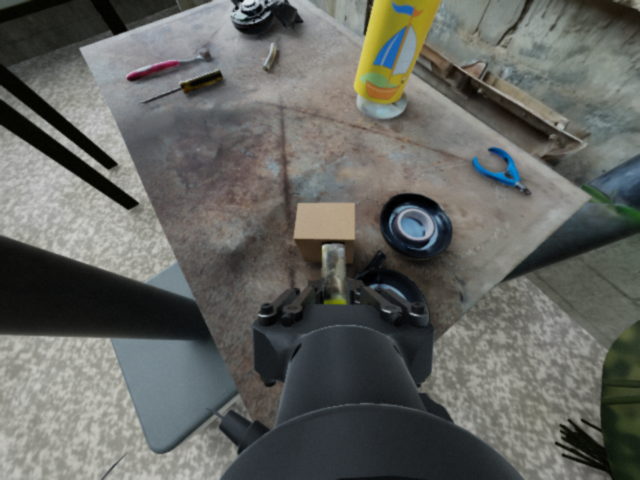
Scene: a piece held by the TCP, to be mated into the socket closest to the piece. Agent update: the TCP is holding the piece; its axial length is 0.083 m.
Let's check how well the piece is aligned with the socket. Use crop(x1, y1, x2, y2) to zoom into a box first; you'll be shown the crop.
crop(260, 220, 380, 340)
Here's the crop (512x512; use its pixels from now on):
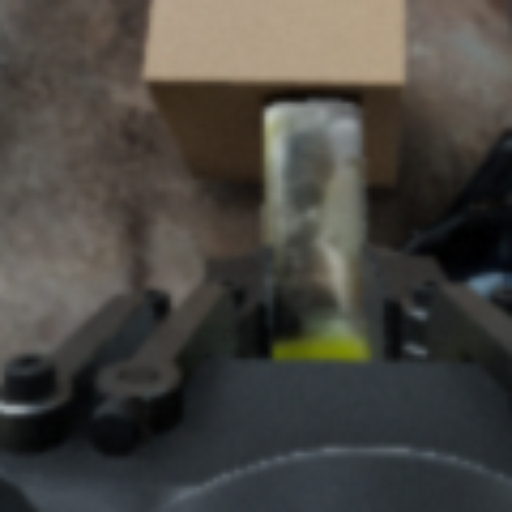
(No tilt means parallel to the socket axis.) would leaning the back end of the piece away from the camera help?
yes
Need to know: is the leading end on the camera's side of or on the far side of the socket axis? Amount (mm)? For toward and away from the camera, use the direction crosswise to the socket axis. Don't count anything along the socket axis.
Can't tell exactly from this view: probably between 12.0 mm to the camera's side and 0.0 mm. A closer look or another angle would help.
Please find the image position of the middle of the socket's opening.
(311, 102)
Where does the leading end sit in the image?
(311, 110)
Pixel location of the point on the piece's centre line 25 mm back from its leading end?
(314, 199)
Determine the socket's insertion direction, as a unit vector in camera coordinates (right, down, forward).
[0.07, -0.91, 0.42]
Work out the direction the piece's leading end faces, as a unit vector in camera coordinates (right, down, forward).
[0.00, -0.85, 0.52]
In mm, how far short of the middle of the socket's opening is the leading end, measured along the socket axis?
4.0 mm
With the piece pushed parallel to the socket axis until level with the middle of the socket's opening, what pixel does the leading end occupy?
(312, 96)
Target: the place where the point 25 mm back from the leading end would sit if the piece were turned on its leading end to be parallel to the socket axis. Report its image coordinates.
(307, 204)
